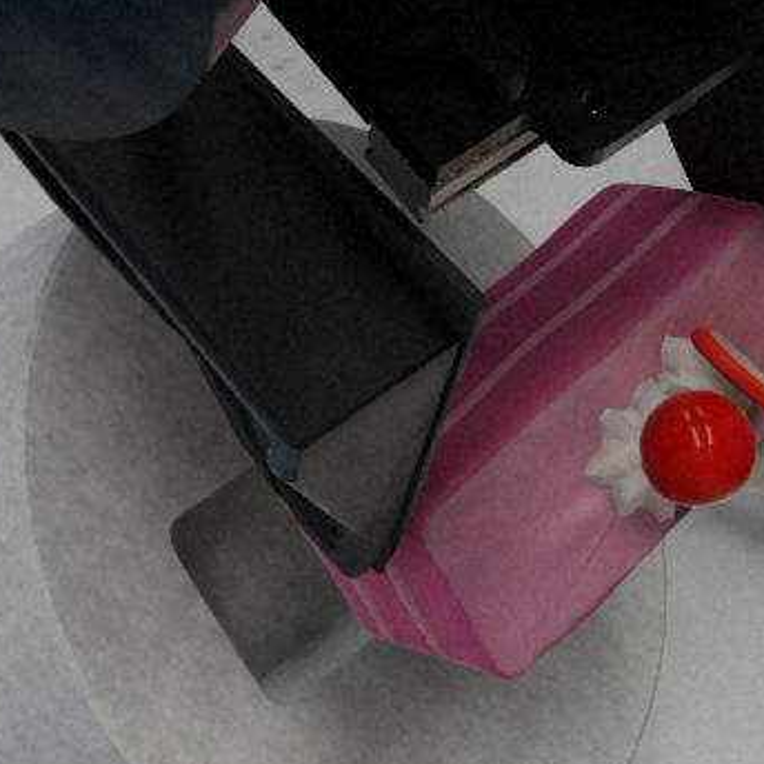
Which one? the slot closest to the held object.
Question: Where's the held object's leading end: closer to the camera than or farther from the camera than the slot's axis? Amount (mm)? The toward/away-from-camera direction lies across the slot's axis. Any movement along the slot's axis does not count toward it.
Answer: closer, 5.3 mm
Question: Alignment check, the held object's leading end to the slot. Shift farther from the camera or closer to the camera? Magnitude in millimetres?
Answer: farther, 5.3 mm
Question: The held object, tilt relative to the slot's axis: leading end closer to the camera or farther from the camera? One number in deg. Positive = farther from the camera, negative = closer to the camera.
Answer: 13
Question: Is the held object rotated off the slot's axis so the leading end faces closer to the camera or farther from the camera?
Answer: farther
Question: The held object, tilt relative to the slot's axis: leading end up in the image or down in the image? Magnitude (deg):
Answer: up, 18°
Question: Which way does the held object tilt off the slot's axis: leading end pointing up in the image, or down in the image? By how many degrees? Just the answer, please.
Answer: up, 18°
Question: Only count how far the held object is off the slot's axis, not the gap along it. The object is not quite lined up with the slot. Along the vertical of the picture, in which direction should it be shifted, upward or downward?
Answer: Downward
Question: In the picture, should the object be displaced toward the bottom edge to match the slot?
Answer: Yes
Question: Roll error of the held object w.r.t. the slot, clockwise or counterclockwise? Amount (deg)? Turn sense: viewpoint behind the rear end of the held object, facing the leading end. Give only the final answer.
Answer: counterclockwise, 10°
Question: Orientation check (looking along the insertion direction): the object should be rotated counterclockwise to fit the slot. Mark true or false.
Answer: False
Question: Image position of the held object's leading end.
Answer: (494, 400)
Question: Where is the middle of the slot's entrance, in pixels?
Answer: (374, 506)
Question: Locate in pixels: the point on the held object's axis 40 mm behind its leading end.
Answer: (684, 432)
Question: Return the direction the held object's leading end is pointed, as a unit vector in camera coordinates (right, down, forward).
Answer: [-0.57, -0.17, 0.80]
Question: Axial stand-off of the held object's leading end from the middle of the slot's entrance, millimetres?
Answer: 36.5 mm
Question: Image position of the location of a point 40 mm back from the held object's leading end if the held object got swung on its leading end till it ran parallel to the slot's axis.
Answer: (705, 311)
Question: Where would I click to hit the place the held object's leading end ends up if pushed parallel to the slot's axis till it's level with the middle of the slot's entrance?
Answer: (329, 470)
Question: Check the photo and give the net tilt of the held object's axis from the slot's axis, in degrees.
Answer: 22°
